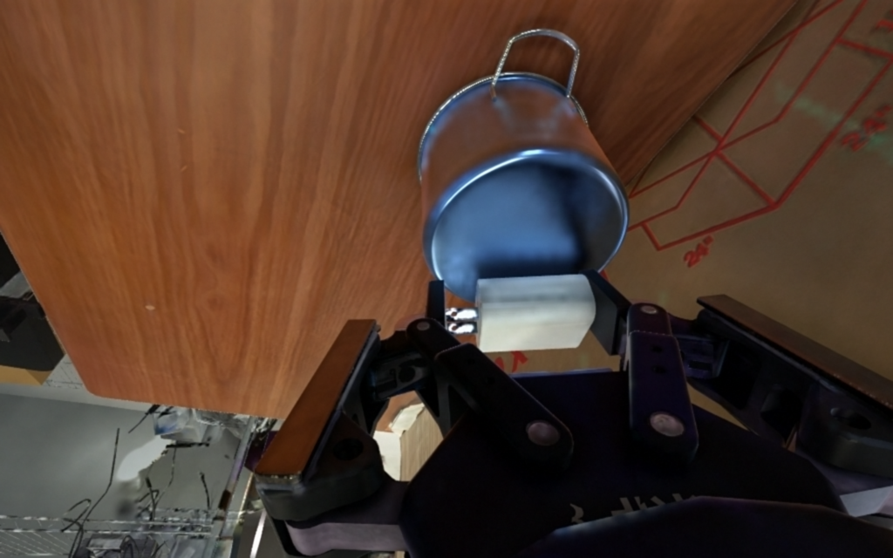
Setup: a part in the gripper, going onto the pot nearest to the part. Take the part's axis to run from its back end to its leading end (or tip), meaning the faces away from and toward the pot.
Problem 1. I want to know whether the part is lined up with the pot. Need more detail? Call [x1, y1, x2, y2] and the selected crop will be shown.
[360, 80, 730, 450]
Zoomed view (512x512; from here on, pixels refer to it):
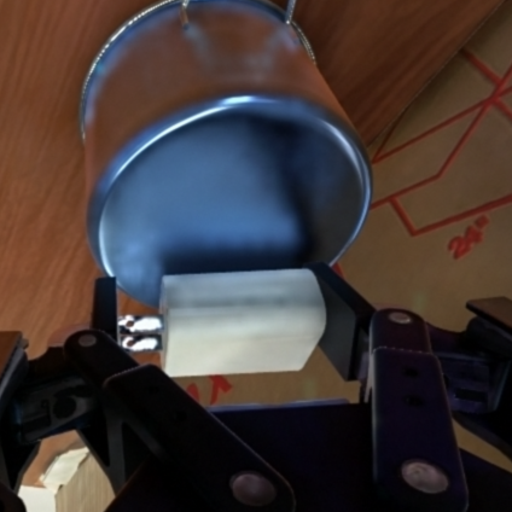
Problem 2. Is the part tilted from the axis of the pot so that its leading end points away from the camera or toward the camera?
Toward
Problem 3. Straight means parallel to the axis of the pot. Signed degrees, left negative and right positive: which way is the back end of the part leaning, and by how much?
-2°
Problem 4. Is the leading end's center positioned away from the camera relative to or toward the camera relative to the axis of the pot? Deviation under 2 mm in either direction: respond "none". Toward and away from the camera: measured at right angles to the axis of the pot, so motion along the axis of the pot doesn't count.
Away
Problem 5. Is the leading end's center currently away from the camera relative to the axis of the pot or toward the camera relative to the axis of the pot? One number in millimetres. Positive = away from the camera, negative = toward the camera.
26.4
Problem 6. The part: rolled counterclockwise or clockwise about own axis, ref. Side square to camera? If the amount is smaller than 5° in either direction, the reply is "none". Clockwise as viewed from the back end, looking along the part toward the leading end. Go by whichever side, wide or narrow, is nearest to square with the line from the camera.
Clockwise
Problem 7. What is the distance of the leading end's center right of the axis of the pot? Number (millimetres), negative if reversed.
-6.4
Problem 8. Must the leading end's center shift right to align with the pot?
Yes
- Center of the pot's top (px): (230, 232)
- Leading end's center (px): (227, 296)
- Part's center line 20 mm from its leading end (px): (238, 346)
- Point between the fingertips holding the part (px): (204, 287)
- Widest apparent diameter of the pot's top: 286 px
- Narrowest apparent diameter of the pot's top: 204 px
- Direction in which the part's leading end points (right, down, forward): [-0.04, -0.80, 0.60]
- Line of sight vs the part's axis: 57°
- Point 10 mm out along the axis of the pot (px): (237, 254)
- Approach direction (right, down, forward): [-0.04, -0.73, 0.68]
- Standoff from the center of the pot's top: 3.1 mm
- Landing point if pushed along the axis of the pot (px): (225, 289)
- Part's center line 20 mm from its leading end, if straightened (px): (239, 343)
